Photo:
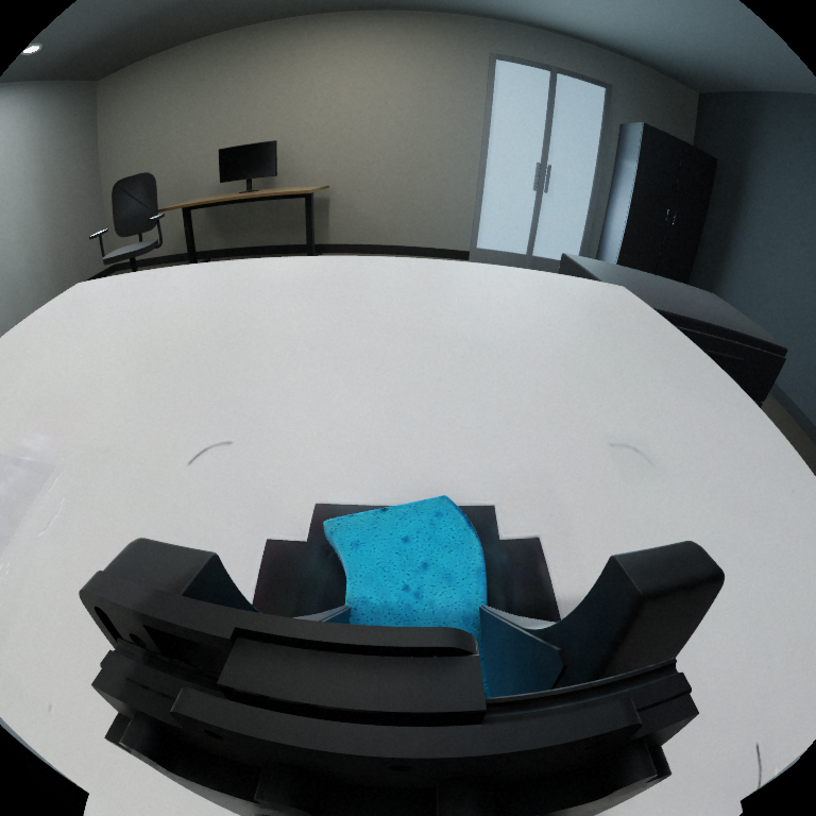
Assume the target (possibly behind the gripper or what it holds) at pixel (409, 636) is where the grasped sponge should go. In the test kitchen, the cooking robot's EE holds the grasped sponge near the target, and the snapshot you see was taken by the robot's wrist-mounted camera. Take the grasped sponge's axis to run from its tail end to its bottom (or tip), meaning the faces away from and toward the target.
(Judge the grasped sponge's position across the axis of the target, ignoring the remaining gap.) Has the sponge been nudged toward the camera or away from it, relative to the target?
Away from it
